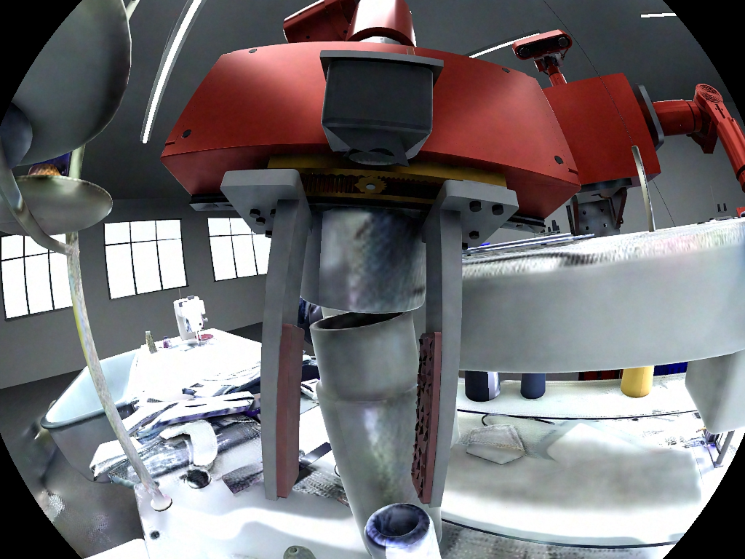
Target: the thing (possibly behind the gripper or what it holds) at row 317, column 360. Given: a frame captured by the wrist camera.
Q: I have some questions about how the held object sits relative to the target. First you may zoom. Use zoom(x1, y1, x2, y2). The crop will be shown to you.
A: zoom(270, 160, 500, 390)
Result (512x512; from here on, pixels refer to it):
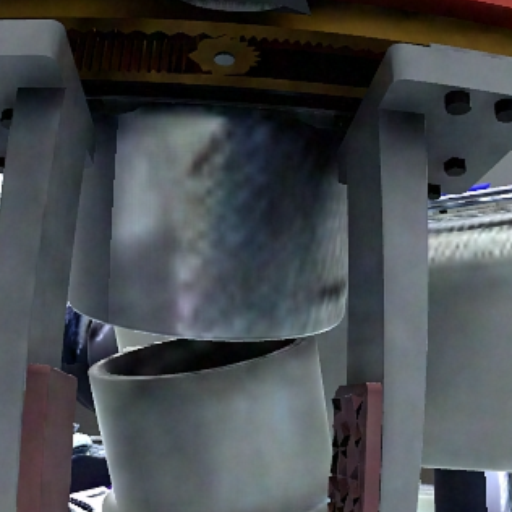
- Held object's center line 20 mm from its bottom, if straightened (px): (190, 217)
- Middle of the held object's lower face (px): (205, 303)
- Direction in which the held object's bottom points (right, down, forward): [-0.07, 0.99, 0.15]
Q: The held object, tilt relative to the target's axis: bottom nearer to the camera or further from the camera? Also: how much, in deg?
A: 7° further
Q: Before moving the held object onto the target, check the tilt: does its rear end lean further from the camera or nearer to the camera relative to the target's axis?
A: Nearer
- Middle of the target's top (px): (201, 350)
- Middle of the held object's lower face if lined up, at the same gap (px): (193, 304)
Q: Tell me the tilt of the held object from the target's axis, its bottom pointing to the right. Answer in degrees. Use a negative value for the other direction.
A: -13
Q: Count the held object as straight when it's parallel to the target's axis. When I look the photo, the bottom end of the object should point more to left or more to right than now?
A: right
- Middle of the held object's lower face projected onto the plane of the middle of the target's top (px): (213, 349)
